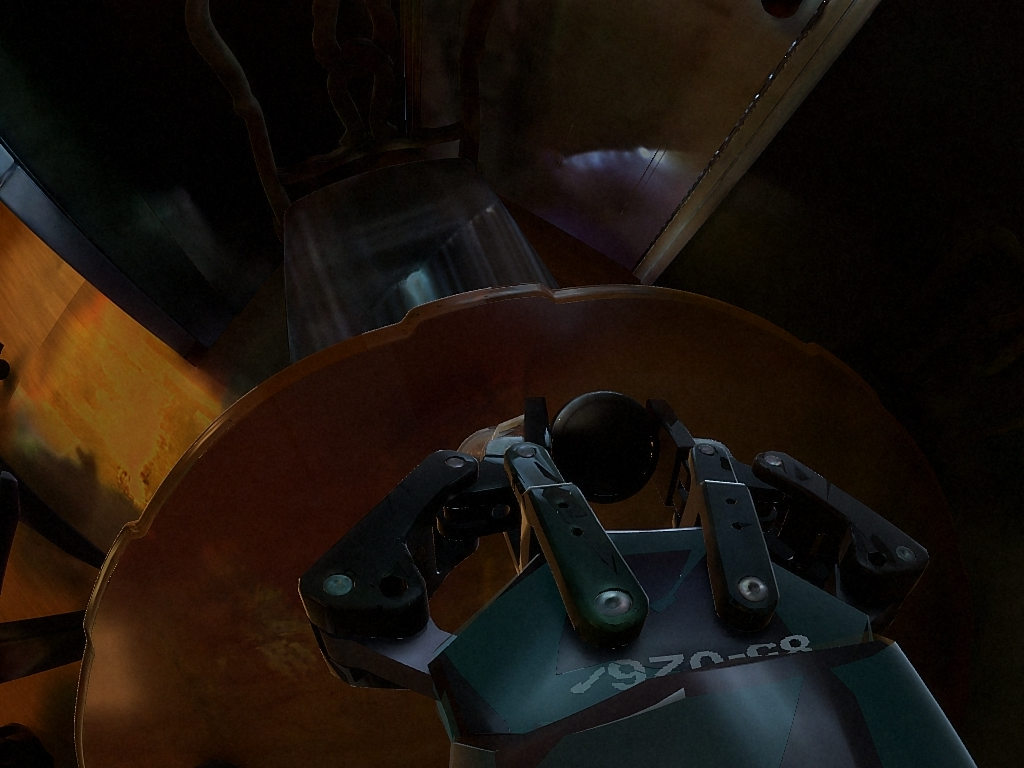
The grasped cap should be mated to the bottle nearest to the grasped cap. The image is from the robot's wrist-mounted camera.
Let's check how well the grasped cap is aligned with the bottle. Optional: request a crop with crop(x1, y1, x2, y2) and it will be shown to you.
crop(440, 350, 730, 640)
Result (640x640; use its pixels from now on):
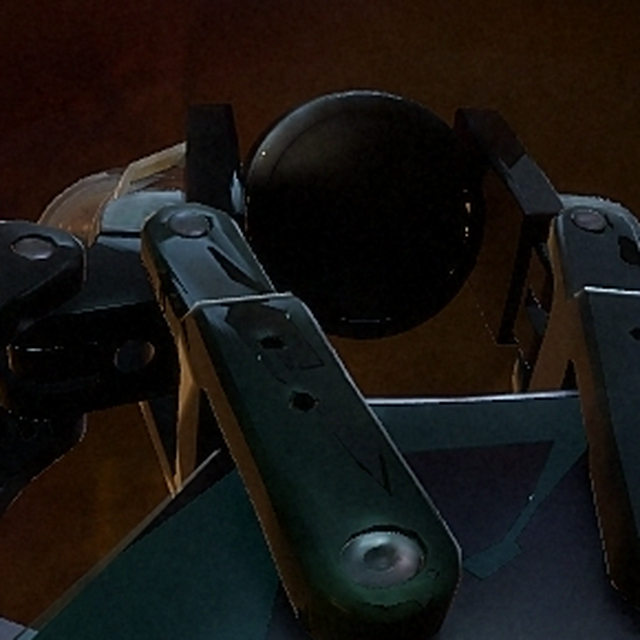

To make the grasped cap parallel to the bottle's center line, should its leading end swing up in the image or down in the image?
Down

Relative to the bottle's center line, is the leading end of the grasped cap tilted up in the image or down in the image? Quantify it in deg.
Up, 15°

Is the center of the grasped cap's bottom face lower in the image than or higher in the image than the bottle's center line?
Lower

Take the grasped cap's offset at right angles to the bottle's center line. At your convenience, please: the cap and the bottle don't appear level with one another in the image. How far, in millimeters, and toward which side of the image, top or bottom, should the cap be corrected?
Toward the top, 1.5 mm

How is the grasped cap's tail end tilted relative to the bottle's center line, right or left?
Left

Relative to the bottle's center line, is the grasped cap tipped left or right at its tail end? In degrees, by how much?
Left, 7°

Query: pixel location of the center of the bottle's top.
(189, 222)

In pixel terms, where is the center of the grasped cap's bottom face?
(344, 205)

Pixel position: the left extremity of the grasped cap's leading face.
(232, 202)

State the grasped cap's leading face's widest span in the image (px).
222 px

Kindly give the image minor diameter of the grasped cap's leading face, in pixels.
216 px

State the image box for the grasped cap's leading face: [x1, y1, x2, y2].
[234, 93, 450, 315]

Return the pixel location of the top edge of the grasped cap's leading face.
(345, 92)

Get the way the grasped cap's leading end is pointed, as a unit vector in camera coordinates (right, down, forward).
[-0.02, 0.04, 1.00]

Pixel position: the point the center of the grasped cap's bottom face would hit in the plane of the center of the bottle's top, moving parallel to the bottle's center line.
(294, 232)

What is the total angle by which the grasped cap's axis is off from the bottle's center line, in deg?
16°
